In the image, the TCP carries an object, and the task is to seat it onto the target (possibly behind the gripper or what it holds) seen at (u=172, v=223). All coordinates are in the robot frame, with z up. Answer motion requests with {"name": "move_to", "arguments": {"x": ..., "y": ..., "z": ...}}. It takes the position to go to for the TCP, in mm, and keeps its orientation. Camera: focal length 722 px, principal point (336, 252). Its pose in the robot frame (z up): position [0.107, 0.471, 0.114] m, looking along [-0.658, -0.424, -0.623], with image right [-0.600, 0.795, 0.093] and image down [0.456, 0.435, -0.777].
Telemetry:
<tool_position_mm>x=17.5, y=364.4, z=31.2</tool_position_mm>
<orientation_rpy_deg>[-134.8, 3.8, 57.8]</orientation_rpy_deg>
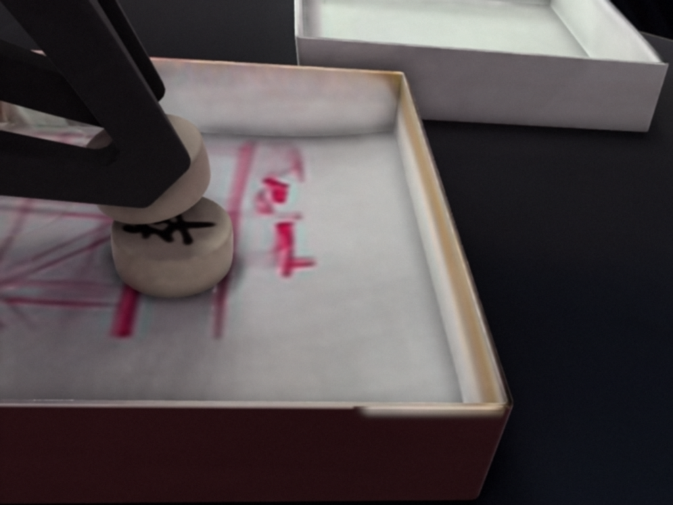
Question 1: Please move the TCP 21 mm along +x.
{"name": "move_to", "arguments": {"x": 38.5, "y": 364.4, "z": 31.2}}
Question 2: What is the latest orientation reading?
[-134.8, 3.8, 57.8]
